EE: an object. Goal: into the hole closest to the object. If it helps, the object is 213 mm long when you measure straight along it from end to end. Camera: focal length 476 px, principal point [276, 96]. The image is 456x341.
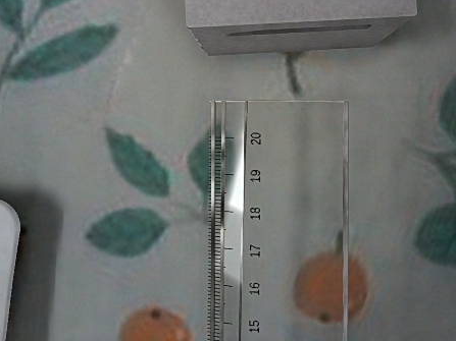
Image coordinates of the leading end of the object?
[277, 99]
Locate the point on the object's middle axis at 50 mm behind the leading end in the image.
[277, 287]
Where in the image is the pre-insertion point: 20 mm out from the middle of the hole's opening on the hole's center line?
[303, 100]
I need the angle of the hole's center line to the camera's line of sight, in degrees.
78°
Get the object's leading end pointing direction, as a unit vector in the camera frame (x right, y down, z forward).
[0.00, -1.00, 0.02]
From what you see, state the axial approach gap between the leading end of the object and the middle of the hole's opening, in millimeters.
19.8 mm
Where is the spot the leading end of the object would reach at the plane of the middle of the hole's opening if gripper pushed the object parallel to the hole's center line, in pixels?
[273, 26]
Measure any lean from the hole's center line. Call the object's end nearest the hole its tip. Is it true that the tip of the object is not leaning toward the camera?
No
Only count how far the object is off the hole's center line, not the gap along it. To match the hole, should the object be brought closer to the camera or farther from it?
Farther
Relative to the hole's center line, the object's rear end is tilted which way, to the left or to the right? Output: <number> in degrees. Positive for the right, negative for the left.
-4
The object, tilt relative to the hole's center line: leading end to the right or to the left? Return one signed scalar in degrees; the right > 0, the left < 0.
4
